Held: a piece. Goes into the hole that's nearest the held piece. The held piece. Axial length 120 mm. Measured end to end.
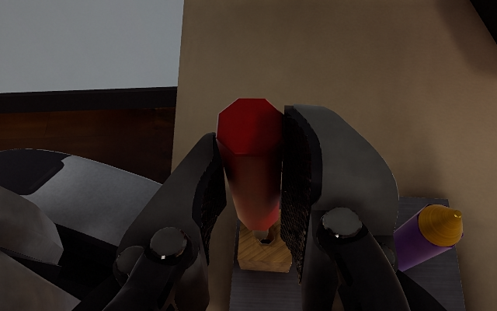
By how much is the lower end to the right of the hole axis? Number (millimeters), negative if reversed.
-3
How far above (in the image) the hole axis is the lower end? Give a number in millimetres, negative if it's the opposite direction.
0
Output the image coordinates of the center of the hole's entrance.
(265, 234)
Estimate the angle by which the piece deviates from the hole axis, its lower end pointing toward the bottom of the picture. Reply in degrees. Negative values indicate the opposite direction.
-1
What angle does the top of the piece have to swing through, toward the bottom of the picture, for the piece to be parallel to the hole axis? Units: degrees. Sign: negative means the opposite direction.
-1
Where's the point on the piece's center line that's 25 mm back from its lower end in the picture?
(259, 220)
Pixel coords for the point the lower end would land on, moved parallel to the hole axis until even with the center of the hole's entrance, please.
(260, 234)
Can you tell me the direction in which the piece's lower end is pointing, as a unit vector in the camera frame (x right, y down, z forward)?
[0.05, 0.42, 0.91]
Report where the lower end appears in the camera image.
(260, 232)
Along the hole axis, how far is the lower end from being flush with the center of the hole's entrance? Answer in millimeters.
Unclear when looking along the axis: roughly 0 to 9 mm. A look from the side would settle it.
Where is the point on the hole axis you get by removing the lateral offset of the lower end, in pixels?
(266, 231)
